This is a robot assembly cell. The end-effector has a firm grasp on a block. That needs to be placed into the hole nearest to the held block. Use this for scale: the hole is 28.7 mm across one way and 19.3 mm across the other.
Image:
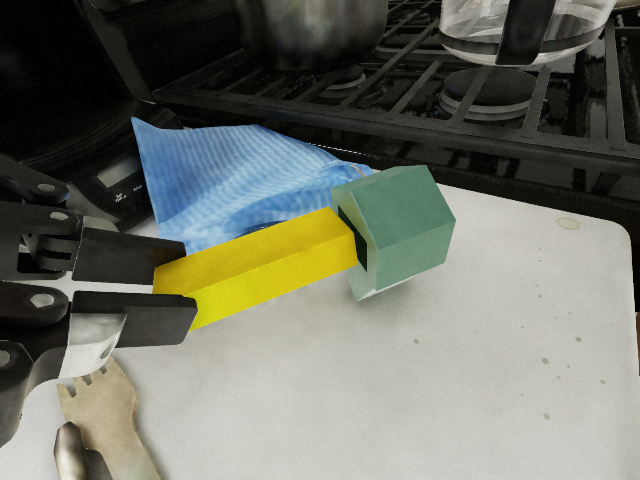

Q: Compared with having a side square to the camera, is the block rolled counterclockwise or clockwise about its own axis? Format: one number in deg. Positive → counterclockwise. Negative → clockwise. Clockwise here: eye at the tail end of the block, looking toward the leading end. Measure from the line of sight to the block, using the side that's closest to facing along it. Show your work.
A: Across its leading end, its midline runs from (340, 217) to (345, 249)
Square to the camera, that would run from (336, 215) to (350, 252)
So it's rolled about 36° clockwise
Answer: -36
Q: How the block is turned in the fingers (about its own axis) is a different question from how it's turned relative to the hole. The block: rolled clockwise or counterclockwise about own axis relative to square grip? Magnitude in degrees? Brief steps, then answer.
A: Across its leading end, its midline runs from (340, 217) to (345, 249)
Square in the fingers, that would run from (342, 219) to (344, 247)
So it's rolled about 11° counterclockwise
Answer: Counterclockwise, 11°
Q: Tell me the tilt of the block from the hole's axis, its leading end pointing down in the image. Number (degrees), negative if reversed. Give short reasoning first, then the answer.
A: Leading end at (343, 234)
50 mm back along its center line: (239, 272)
If it were straight, that would be at (239, 272)
The difference has a component of 0.5 px down in the image
At about 2.3 px/mm, that's 0.5 / 2.3 = 0.2 mm
Its tail end leans asin(0.2 / 50) = 0° that way
Answer: 0
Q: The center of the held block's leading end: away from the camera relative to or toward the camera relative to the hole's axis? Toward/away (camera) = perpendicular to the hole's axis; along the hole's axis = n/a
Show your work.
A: Leading end at (343, 234), hole at (352, 237)
Gap along the axis ≈ 2.3 mm
Pushed straight in, it lands at (347, 232)
Its miss has a component of 2.0 px away from the camera
Scale that way ≈ 0.63 px/mm
Offset = 2.0 / 0.63 = 3.2 mm
Answer: Away
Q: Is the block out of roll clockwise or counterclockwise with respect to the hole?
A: Counterclockwise
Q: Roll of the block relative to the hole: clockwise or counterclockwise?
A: Counterclockwise
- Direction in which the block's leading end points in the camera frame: [0.92, -0.34, 0.20]
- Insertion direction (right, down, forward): [0.92, -0.34, 0.20]
